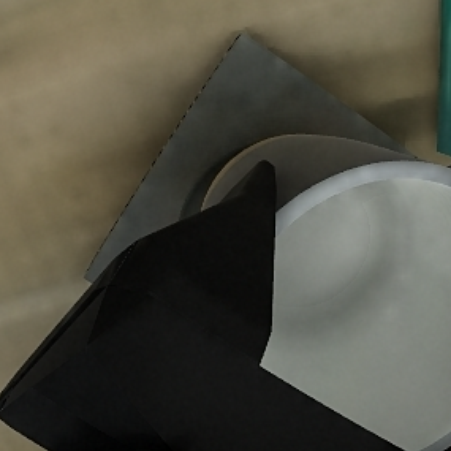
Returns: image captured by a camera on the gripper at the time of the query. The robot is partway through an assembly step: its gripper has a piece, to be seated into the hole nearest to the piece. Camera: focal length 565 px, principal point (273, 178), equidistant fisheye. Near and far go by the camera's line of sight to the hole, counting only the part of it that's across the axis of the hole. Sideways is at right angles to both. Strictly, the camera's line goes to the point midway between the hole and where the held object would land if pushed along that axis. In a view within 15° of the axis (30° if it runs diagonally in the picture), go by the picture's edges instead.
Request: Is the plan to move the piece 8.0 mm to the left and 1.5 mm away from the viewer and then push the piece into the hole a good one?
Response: Yes. It's already straight, so go ahead.
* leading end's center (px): (292, 228)
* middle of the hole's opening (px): (274, 238)
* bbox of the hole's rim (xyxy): [176, 140, 367, 327]
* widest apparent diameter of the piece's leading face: 189 px
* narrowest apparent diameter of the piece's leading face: 175 px
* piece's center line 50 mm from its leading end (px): (324, 269)
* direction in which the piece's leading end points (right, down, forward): [-0.16, -0.16, 0.97]
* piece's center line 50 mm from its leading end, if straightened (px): (320, 270)
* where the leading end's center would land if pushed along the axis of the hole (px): (289, 224)
